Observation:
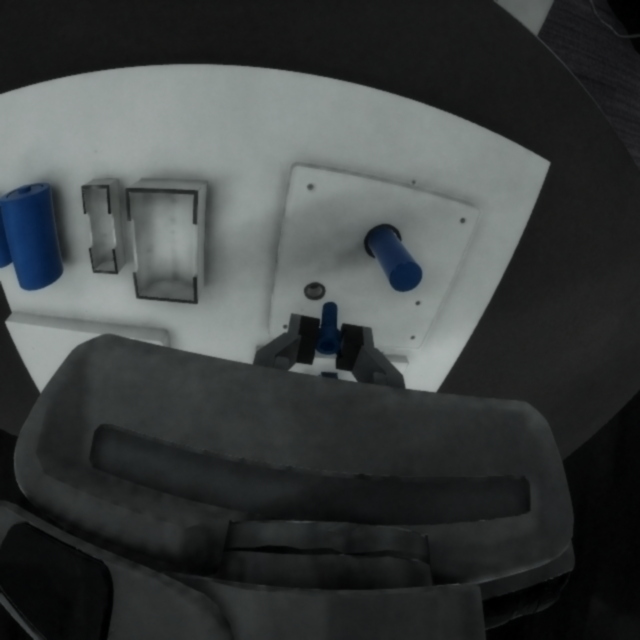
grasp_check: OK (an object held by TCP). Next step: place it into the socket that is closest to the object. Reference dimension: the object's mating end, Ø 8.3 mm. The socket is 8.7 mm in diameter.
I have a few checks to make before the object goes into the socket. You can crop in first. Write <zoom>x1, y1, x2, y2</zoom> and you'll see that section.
<zoom>280, 250, 380, 350</zoom>
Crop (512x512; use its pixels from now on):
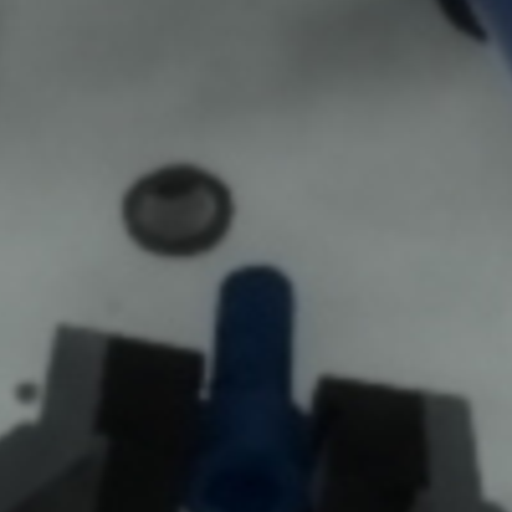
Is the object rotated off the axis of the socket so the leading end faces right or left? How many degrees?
9.8° right
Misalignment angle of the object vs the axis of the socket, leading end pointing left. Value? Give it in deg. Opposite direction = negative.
-9.8
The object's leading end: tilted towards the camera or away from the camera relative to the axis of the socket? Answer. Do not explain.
Towards
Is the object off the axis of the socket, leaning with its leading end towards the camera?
Yes
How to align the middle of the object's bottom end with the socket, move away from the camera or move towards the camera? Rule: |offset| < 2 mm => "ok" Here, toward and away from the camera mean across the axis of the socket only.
ok
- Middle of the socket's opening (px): (178, 212)
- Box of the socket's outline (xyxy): [140, 179, 216, 243]
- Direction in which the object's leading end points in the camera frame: [0.06, -0.69, 0.72]
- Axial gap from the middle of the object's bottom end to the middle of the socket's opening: 19.0 mm
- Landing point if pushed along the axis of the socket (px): (236, 198)
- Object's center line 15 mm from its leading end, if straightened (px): (275, 383)
